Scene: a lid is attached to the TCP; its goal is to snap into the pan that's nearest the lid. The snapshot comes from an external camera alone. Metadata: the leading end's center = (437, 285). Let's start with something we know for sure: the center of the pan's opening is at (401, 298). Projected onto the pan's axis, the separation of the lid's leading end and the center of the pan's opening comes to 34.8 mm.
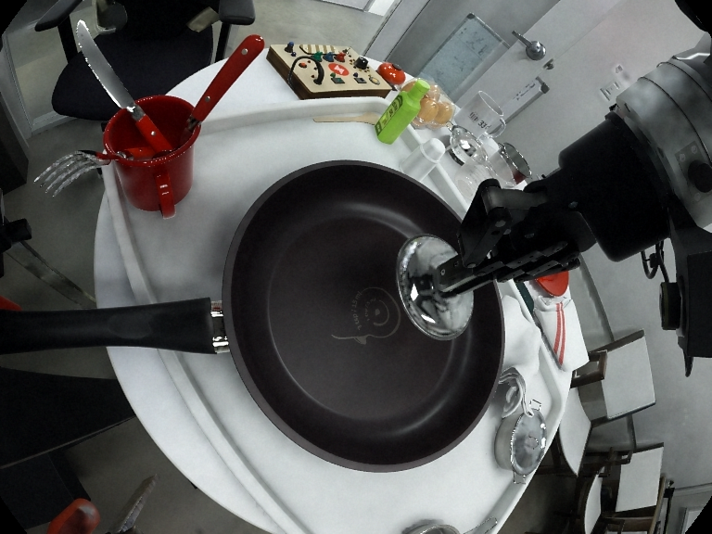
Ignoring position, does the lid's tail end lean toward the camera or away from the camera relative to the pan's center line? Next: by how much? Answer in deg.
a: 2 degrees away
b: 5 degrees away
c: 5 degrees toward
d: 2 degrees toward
a

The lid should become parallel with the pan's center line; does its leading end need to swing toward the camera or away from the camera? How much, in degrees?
Away, 2 degrees

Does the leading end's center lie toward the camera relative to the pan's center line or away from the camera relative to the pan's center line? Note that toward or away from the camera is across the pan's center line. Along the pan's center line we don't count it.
Away

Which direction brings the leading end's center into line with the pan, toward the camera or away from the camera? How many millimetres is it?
Toward, 13.9 mm

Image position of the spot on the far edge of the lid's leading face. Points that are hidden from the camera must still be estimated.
(465, 271)

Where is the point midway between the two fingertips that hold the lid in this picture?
(448, 281)

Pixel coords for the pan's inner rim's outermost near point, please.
(244, 365)

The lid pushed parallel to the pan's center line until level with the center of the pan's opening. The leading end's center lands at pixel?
(413, 297)
